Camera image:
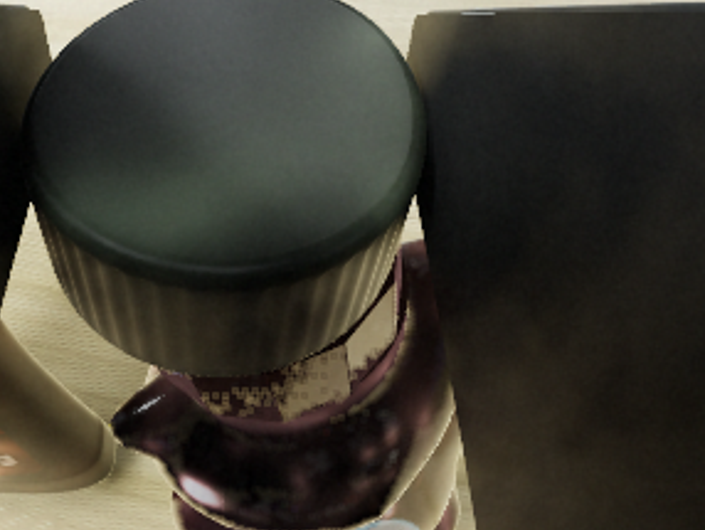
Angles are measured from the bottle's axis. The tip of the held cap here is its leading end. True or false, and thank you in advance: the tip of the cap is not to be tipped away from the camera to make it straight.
True
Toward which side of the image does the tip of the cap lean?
Left
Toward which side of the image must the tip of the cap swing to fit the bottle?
Right
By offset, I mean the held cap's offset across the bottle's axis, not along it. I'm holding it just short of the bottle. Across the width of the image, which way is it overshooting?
To the left.
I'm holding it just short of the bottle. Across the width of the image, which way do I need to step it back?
To the right.
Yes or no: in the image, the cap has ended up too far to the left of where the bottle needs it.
Yes
